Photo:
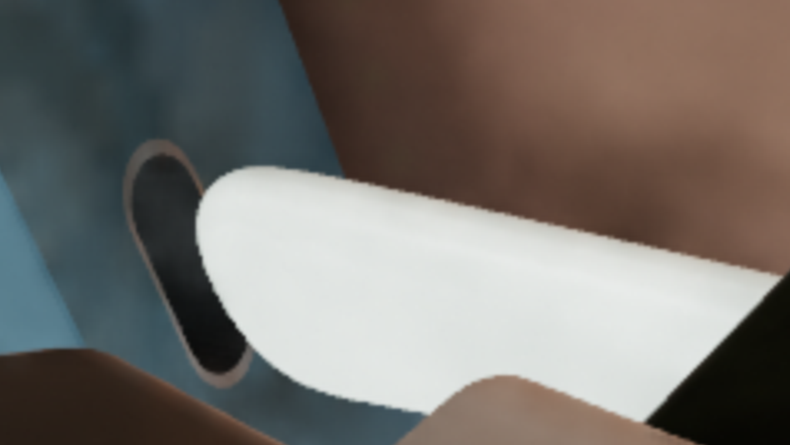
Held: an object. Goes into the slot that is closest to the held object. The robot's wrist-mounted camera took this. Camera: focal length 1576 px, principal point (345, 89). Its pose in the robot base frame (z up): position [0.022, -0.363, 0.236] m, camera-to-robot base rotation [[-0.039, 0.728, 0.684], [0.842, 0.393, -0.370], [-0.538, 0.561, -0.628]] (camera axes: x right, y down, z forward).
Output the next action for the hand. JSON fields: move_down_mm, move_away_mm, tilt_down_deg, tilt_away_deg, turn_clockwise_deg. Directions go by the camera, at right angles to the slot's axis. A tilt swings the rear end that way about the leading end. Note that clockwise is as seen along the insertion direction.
{"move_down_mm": 0.3, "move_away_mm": 4.8, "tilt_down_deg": -1, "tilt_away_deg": 6, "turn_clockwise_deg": 0}
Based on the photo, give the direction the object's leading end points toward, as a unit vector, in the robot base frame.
[0.47, -0.88, -0.08]
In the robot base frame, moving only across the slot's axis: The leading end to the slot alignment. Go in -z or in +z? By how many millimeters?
-z, 3.2 mm
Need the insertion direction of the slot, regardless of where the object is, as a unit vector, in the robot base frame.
[0.42, -0.91, 0.00]
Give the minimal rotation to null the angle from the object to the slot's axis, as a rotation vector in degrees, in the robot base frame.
[-4, -2, -3]
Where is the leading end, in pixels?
(219, 267)
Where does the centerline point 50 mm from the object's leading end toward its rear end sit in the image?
(678, 358)
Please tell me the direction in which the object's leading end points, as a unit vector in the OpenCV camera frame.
[-0.71, -0.05, 0.70]
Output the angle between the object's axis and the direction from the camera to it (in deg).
42°
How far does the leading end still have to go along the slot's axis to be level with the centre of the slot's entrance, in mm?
8.0 mm
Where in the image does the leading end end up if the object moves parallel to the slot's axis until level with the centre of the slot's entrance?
(159, 258)
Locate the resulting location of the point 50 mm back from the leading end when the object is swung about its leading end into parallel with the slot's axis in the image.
(712, 349)
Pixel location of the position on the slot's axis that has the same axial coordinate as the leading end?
(252, 276)
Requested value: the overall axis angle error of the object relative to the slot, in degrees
6°
